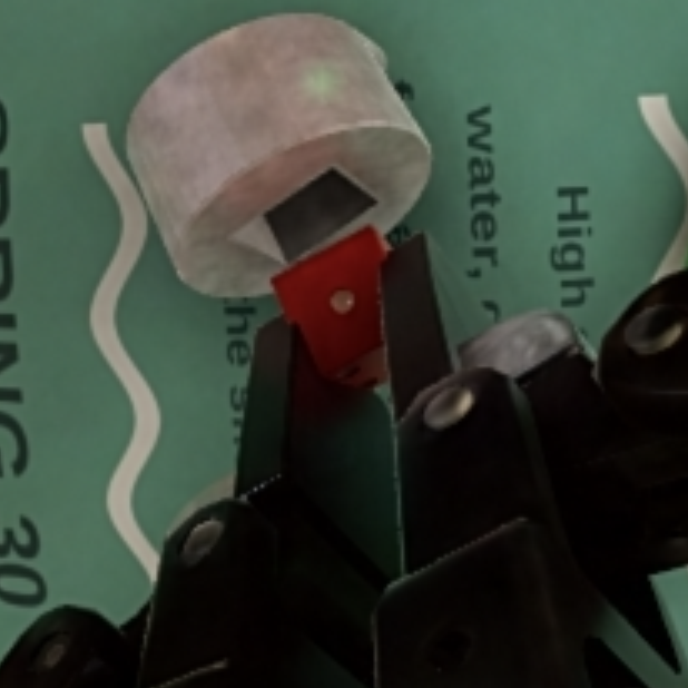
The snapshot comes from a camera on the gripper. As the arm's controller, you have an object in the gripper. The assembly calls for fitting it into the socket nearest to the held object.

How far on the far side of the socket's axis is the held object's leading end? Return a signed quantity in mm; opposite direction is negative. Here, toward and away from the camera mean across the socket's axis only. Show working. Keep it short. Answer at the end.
Leading end at (337, 267), socket at (308, 218)
Gap along the axis ≈ 7.2 mm
Pushed straight in, it lands at (314, 223)
Its miss has a component of 7.0 px to the far side
Scale that way ≈ 3.41 px/mm
Offset = 7.0 / 3.41 = 2.1 mm
=> 2.1

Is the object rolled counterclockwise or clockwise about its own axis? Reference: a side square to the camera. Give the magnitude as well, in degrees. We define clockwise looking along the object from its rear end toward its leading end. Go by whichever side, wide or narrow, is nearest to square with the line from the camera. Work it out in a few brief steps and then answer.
Across its leading end, its midline runs from (289, 293) to (387, 240)
Square to the camera, that would run from (286, 290) to (389, 244)
So it's rolled about 10° counterclockwise
=> 10 deg counterclockwise
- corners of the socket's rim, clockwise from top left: (232, 236), (332, 166), (379, 202), (287, 265)
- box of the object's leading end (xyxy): [267, 221, 402, 308]
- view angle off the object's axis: 66 deg
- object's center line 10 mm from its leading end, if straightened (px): (372, 330)
